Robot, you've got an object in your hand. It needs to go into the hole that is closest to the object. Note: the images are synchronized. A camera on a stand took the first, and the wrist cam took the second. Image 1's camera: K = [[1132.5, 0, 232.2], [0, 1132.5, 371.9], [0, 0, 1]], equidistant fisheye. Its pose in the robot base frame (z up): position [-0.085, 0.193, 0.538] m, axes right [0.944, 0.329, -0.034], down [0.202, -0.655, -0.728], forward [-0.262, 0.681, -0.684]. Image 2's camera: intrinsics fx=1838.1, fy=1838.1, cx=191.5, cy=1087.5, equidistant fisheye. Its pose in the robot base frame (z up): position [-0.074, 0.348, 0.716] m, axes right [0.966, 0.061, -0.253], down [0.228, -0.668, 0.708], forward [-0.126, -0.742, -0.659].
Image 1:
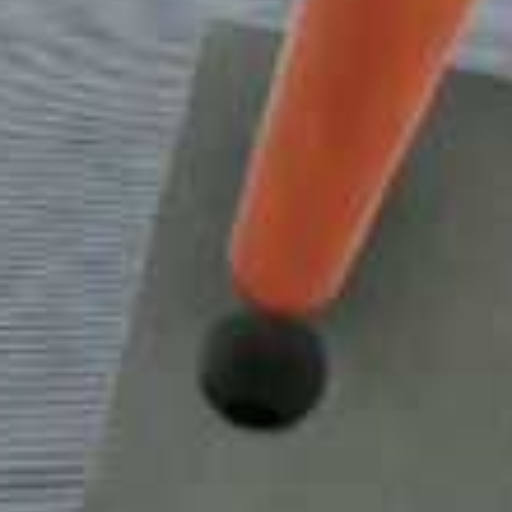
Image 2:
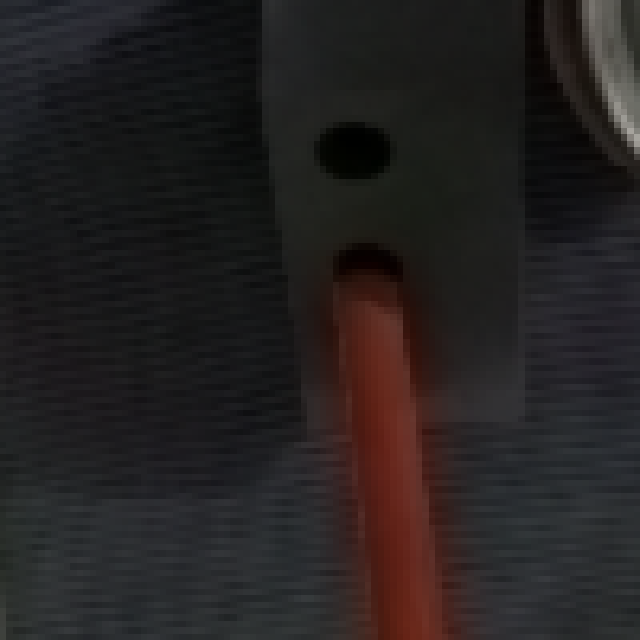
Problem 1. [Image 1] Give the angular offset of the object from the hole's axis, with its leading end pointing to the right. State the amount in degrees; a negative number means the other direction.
-5
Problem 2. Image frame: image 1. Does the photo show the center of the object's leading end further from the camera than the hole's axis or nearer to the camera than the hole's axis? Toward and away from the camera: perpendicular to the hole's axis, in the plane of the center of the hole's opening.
further
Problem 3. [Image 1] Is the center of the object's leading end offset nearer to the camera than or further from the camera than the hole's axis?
further
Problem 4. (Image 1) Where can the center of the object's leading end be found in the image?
(283, 267)
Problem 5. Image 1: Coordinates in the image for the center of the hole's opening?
(262, 367)
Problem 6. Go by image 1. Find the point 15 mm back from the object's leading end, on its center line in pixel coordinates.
(326, 151)
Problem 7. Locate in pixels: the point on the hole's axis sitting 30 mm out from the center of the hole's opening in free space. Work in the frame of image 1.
(304, 143)
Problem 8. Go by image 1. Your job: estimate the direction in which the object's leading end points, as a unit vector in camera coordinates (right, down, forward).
[-0.13, 0.37, 0.92]
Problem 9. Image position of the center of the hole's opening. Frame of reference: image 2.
(365, 270)
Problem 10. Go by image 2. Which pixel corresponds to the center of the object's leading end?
(364, 287)
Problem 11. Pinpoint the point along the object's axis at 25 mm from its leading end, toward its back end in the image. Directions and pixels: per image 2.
(382, 424)
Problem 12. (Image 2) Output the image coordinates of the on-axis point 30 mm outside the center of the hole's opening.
(367, 433)
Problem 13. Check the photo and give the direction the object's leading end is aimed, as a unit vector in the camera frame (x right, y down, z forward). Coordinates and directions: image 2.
[-0.03, -0.93, 0.37]
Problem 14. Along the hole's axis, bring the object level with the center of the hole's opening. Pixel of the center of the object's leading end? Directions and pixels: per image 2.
(364, 247)
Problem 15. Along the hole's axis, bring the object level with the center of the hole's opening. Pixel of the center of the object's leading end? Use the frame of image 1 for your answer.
(273, 315)
